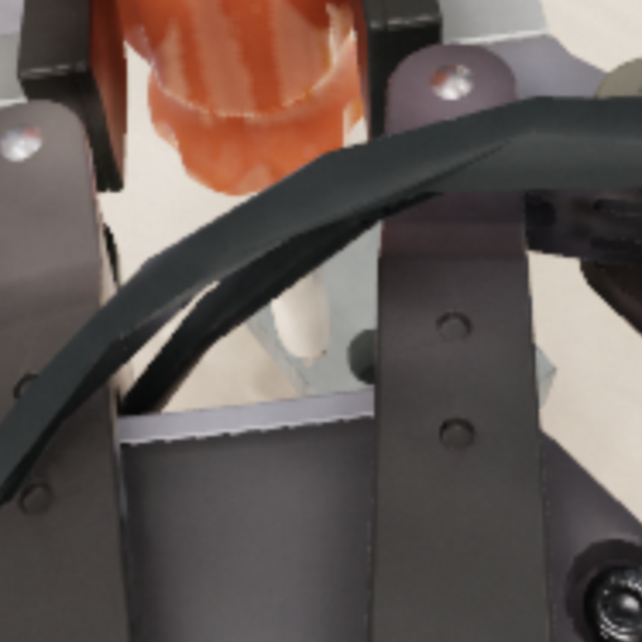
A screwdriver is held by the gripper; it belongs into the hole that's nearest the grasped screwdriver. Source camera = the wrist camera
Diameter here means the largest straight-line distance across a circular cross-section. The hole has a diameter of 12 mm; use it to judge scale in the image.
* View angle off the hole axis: 13.4°
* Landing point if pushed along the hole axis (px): (319, 385)

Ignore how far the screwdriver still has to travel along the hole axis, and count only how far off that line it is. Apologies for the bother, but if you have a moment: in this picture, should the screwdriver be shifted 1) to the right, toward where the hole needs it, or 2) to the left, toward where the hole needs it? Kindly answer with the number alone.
1

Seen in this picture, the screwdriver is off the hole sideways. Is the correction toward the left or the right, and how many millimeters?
Toward the right, 12.0 mm
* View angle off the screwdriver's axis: 18.9°
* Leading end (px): (311, 357)

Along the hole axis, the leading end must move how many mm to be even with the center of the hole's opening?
Can't tell exactly from nearly end-on: about 21 to 54 mm. A side view would settle it.

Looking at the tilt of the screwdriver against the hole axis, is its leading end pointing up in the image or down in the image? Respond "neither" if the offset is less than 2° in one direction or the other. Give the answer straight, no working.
Down

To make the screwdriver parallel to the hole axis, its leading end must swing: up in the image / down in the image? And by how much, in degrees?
5.3° up
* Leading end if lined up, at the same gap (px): (371, 326)

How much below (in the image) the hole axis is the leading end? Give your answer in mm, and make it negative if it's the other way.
5.7
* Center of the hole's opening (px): (375, 356)
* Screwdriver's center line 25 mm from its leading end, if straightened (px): (301, 323)
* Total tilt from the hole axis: 5.3°
